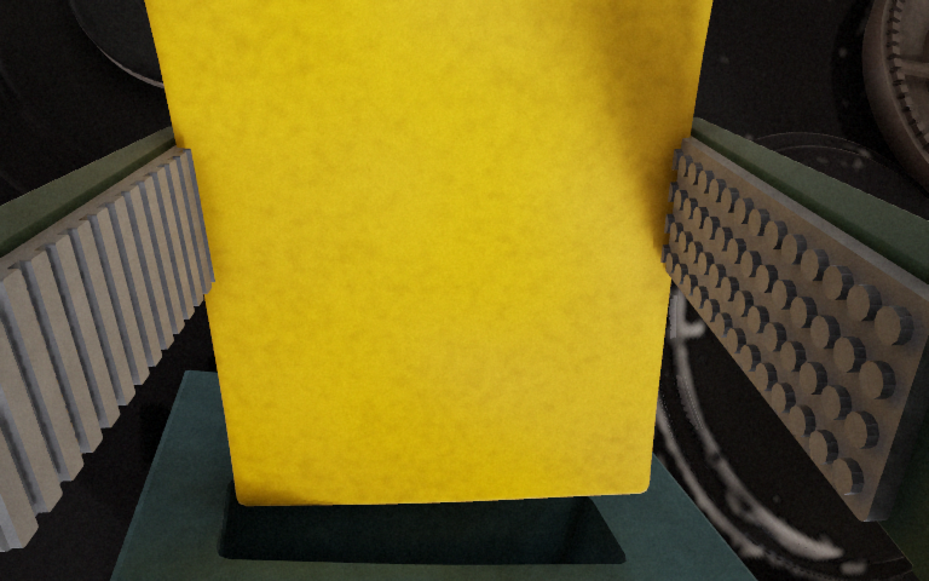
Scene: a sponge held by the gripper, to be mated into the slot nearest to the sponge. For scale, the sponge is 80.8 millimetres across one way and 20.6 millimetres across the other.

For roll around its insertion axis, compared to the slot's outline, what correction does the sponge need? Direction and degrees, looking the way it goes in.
Counterclockwise 10°
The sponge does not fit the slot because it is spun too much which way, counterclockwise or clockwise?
clockwise
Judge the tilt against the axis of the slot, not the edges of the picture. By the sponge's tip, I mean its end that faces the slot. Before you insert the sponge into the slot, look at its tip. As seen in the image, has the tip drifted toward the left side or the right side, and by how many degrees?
The right side, 12 degrees
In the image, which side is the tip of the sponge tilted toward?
Right
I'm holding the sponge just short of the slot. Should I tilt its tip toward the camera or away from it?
Toward the camera.
